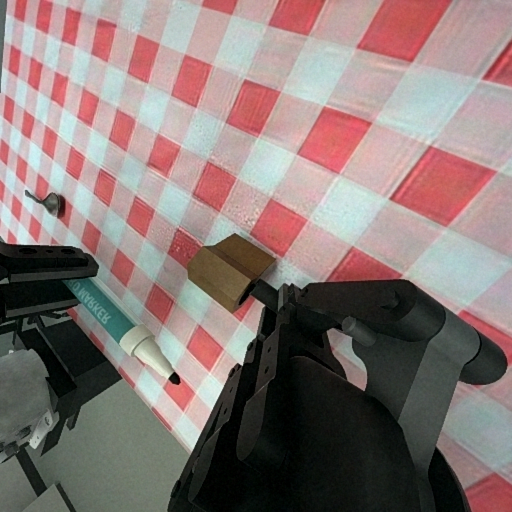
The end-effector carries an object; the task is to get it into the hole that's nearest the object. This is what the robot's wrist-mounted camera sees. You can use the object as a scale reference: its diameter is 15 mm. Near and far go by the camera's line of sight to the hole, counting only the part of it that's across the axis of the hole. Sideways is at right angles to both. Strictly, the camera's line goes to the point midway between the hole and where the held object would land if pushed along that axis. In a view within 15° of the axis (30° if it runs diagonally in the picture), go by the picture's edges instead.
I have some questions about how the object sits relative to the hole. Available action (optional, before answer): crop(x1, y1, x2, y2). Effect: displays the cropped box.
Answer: crop(210, 230, 310, 330)
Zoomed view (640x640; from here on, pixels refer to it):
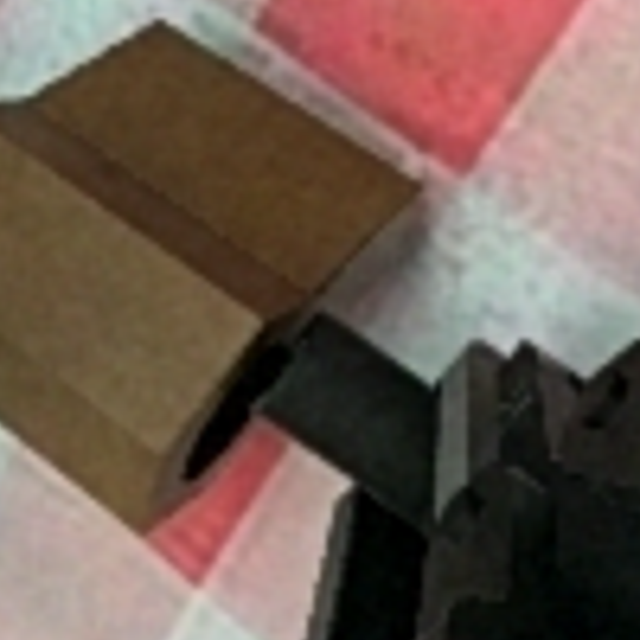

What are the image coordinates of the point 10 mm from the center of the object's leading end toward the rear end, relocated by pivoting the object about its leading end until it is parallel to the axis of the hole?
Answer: [356, 408]

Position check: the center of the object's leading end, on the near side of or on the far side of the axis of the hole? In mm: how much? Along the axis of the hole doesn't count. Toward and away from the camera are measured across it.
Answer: Unclear from this view: somewhere between 15.0 mm to the near side and 1.0 mm to the far side. I'd look again from closer, or from another side.

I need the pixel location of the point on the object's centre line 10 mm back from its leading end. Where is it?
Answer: [356, 407]

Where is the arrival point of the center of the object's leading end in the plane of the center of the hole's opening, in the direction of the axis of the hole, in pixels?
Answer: [271, 346]

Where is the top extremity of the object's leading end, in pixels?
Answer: [323, 306]

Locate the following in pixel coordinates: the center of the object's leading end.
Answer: [287, 358]

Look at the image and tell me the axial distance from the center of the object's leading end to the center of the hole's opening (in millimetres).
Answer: 2.5 mm

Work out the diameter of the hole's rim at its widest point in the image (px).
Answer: 171 px

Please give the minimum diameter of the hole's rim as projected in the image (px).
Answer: 35 px

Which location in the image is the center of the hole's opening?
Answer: [235, 412]

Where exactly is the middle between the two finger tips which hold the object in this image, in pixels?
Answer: [473, 492]

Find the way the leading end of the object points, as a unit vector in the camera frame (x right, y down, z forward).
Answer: [-0.82, -0.58, 0.01]

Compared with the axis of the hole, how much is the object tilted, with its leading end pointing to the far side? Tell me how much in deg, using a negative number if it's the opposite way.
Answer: -16

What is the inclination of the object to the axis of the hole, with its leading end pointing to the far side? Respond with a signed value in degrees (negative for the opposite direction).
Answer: -16

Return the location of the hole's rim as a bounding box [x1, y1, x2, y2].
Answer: [182, 341, 286, 482]
